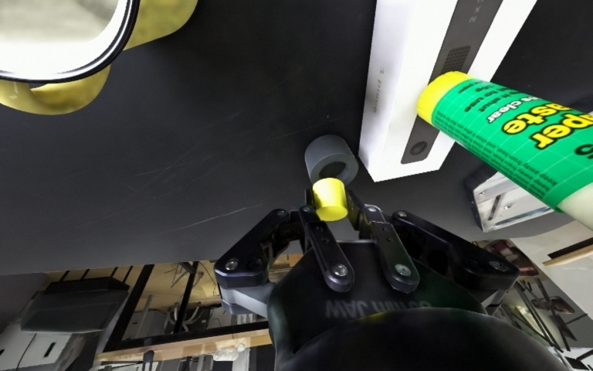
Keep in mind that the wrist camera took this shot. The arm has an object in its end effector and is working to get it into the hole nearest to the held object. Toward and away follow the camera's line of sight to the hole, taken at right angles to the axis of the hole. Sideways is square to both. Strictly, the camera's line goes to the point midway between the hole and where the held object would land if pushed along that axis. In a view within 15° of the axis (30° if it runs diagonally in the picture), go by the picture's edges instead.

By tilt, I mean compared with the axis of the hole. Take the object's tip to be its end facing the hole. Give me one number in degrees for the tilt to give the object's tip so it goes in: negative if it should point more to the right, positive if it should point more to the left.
+10°
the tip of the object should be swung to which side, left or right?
left
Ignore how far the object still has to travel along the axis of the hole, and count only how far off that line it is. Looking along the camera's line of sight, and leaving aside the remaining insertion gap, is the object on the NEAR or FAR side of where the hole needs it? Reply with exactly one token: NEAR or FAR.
FAR
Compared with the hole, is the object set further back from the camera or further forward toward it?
Further back
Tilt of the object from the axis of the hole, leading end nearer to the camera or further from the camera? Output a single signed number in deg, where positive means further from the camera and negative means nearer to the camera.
-4
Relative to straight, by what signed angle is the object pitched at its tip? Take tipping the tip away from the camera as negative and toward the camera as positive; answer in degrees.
+4°
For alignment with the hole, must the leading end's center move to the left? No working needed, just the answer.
No
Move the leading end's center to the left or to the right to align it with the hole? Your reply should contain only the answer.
Right
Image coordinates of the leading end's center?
[328, 187]
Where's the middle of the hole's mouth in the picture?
[334, 174]
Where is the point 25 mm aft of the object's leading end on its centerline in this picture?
[330, 210]
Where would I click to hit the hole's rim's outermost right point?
[349, 168]
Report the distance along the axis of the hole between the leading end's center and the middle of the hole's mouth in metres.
0.0106 m
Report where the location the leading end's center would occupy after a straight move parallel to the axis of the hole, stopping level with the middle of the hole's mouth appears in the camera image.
[325, 180]
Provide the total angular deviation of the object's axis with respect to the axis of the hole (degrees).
11°
